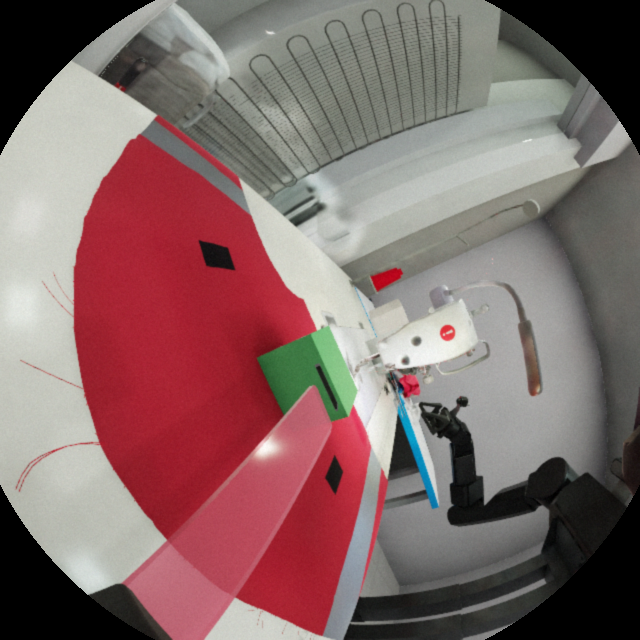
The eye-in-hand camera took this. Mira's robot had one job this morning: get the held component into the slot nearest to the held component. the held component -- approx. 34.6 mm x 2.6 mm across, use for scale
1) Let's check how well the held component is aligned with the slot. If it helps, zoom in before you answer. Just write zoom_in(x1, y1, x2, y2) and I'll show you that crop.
zoom_in(160, 300, 440, 580)
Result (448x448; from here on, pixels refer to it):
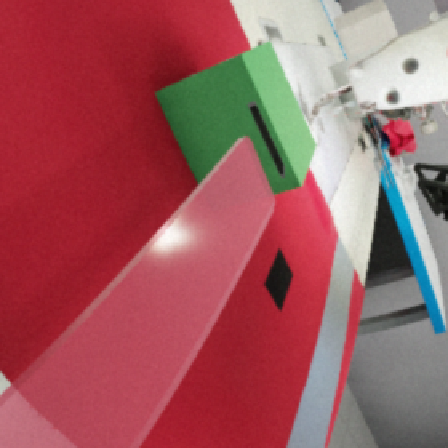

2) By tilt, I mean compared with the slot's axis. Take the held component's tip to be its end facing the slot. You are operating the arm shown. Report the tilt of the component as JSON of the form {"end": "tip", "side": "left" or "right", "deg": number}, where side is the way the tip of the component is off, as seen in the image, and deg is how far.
{"end": "tip", "side": "right", "deg": 2}

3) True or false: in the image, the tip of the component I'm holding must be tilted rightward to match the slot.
False
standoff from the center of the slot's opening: 28.5 mm
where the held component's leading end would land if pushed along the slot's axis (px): (277, 146)
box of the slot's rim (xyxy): [249, 104, 283, 173]
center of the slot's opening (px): (268, 140)
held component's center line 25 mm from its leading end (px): (239, 206)
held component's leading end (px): (261, 172)
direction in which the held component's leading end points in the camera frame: [0.30, -0.17, 0.94]

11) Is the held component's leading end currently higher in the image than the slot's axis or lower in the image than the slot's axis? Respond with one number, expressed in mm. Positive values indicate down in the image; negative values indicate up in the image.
+2.3

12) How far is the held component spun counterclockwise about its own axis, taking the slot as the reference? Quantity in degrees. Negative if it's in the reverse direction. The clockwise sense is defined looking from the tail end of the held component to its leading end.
-5

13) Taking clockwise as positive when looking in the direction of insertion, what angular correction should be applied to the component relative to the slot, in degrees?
-5°

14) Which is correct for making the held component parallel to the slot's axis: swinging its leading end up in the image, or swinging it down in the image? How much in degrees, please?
down, 5°

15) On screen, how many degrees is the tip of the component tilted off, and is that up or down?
5°, up
